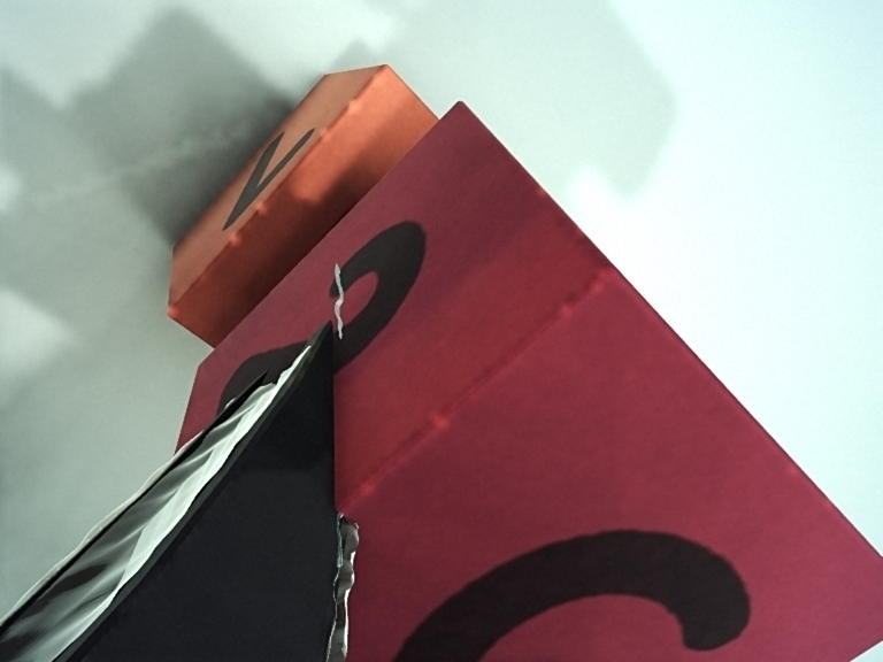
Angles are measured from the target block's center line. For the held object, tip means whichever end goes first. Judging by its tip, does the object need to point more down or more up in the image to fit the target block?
down

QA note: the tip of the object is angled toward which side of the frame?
Right

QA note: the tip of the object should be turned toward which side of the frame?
Left

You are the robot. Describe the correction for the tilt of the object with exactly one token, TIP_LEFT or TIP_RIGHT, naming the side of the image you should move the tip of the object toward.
TIP_LEFT

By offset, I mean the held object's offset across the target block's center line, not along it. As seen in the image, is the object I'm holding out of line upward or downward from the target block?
downward

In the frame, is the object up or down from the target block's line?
It's down from the line in the frame.

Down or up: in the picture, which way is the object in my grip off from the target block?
down

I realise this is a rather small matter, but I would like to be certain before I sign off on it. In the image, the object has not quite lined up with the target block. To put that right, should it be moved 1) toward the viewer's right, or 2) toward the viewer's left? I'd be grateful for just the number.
2

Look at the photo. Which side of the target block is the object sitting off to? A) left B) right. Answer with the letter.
B
